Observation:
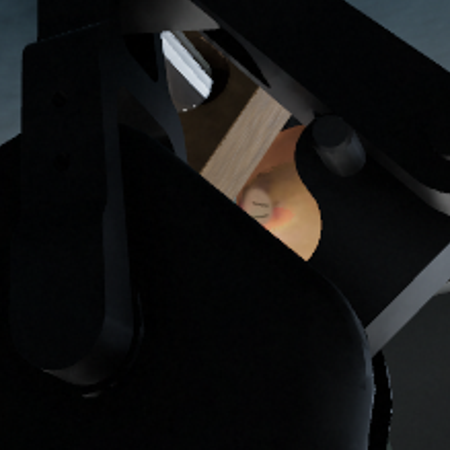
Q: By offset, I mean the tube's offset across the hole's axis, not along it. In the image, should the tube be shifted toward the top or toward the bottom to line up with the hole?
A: Toward the top
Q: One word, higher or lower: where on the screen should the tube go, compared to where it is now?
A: higher
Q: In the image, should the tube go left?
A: No
